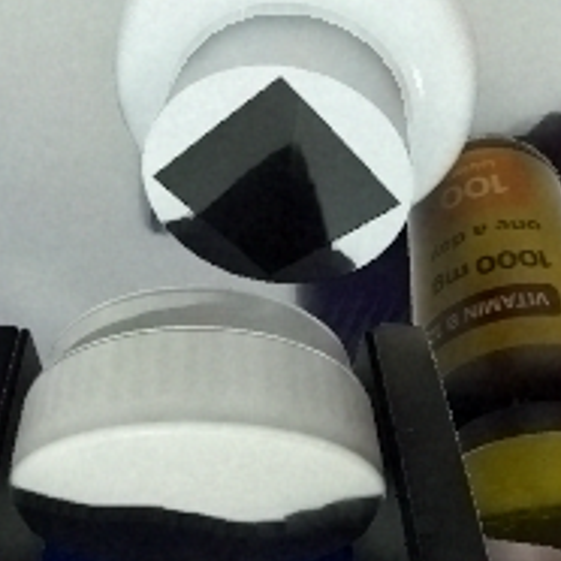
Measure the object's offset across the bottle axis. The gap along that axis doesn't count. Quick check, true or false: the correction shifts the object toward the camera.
True
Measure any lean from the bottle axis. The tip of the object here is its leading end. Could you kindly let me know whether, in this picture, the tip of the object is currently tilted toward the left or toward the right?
The tip is tilted toward the left.
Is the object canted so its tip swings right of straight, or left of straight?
Left
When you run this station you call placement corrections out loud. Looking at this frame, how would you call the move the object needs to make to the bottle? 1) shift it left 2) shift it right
2
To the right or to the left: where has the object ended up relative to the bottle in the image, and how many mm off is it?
To the left, 3 mm
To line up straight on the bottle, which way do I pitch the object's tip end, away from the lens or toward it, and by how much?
Toward the lens, 4°
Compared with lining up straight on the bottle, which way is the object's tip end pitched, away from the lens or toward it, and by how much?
Away from the lens, 4°
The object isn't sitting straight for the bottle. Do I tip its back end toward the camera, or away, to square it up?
Away
